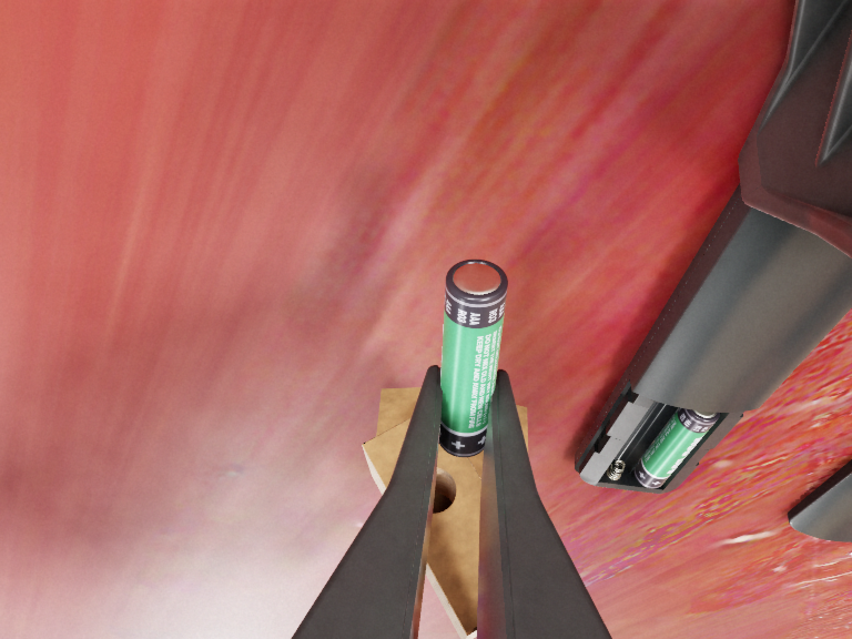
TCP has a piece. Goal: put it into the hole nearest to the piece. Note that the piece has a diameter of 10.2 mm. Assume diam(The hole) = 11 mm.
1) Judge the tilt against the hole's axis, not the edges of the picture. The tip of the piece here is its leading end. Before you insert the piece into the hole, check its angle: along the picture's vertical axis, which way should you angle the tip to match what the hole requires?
Up
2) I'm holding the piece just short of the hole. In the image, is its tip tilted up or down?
Down
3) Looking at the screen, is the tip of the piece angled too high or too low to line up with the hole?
Too low
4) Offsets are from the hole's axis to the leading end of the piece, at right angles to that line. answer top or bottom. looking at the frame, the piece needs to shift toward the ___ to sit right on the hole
bottom
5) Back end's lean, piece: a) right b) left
a
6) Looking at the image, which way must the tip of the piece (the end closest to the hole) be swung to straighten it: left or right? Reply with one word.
right
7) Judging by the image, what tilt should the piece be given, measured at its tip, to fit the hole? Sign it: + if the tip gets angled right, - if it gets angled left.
2.4°
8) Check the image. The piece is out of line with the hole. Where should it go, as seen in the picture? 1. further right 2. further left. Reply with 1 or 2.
2
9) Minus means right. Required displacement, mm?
6.3 mm
